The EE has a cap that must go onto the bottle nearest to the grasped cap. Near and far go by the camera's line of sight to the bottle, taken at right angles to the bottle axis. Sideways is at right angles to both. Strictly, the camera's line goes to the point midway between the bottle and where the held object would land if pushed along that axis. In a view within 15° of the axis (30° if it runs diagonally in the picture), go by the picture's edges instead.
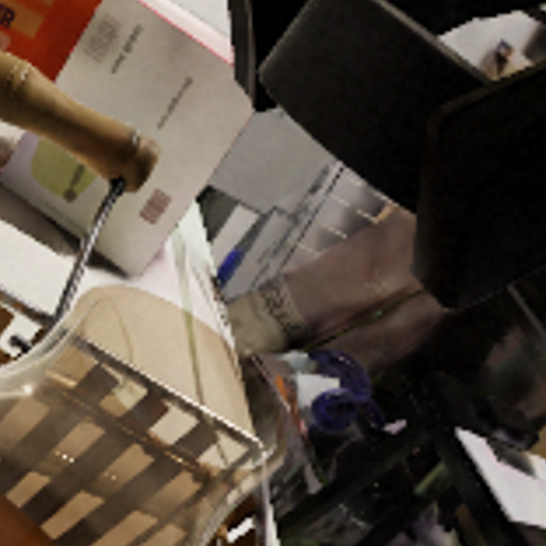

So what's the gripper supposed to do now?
Move the cap 20.2 mm closer to the camera. Then slide it straight on.
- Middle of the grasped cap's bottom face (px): (367, 149)
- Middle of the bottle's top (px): (184, 377)
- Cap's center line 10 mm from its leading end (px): (419, 75)
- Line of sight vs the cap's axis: 80°
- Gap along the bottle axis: 25.1 mm
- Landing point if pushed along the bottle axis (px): (235, 314)
